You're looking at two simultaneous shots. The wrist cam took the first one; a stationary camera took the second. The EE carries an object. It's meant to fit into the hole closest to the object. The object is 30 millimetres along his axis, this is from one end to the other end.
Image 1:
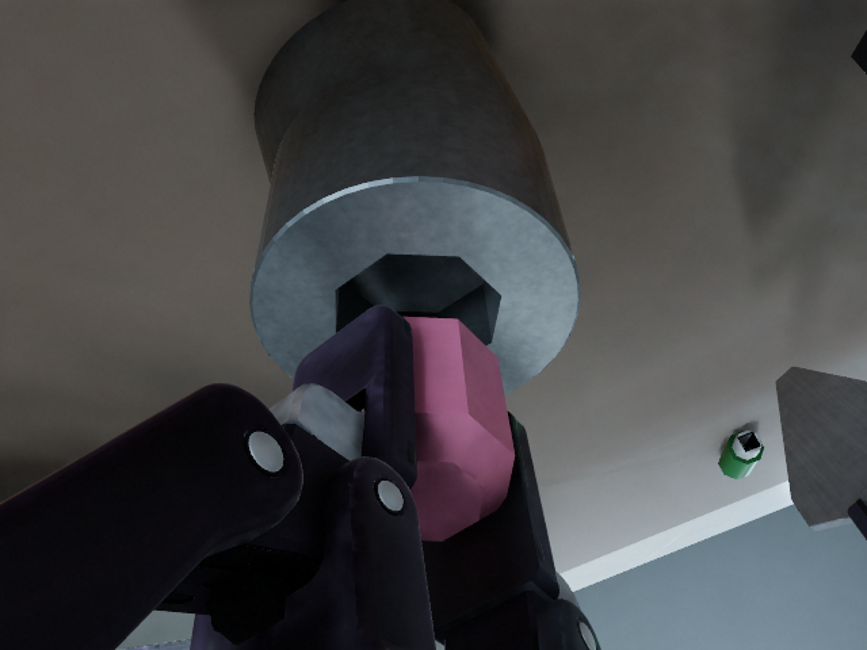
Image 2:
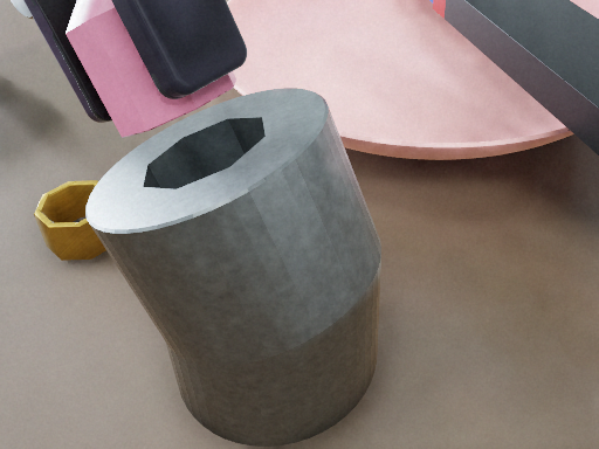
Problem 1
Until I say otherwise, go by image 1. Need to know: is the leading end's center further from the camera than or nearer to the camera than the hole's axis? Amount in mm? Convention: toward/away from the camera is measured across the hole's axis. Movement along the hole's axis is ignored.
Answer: 3 mm further

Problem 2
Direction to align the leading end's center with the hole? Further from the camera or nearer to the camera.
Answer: Nearer
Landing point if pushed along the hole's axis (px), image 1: (417, 328)
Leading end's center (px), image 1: (419, 377)
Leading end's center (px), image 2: (181, 108)
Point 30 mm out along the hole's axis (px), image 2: (146, 37)

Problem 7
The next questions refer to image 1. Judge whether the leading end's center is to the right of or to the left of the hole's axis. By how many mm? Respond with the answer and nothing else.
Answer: 0 mm
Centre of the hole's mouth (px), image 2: (204, 151)

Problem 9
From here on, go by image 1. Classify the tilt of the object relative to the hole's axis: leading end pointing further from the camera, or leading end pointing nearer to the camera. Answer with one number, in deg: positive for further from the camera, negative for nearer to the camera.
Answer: 10

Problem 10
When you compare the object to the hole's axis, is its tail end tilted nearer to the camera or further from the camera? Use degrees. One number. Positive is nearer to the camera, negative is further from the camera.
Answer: 10
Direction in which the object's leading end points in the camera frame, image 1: [-0.04, -0.58, 0.81]
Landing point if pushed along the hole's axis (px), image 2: (205, 155)
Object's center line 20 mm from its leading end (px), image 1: (422, 455)
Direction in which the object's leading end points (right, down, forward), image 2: [0.40, 0.86, 0.32]
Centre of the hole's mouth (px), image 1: (416, 317)
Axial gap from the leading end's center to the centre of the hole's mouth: 13 mm
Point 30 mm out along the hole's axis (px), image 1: (422, 443)
